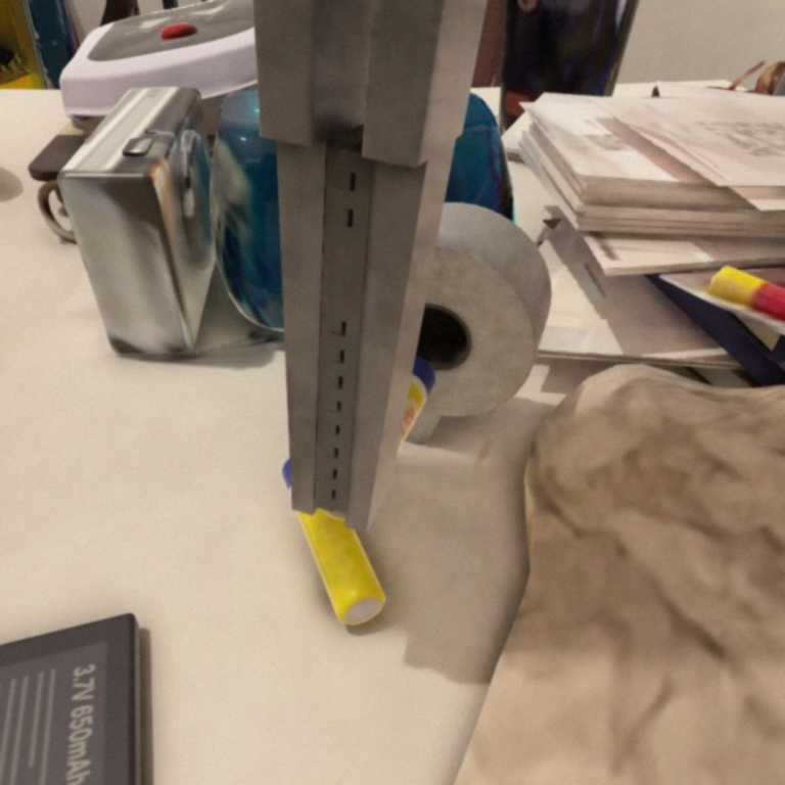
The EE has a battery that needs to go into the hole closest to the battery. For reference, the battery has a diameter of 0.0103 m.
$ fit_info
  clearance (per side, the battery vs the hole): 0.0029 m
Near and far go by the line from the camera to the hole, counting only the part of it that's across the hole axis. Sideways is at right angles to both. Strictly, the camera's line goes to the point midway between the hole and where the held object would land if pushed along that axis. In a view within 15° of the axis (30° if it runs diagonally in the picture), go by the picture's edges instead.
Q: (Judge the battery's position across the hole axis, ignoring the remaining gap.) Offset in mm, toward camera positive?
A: -2.0 mm
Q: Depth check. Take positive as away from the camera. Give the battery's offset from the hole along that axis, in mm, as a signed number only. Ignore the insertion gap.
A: +2.0
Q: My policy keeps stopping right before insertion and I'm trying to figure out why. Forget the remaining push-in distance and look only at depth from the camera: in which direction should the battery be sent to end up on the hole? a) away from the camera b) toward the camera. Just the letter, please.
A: b
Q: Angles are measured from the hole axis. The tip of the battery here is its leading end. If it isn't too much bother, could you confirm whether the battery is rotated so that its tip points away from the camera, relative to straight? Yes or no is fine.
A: Yes
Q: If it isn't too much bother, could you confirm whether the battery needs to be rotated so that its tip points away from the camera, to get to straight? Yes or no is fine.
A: No
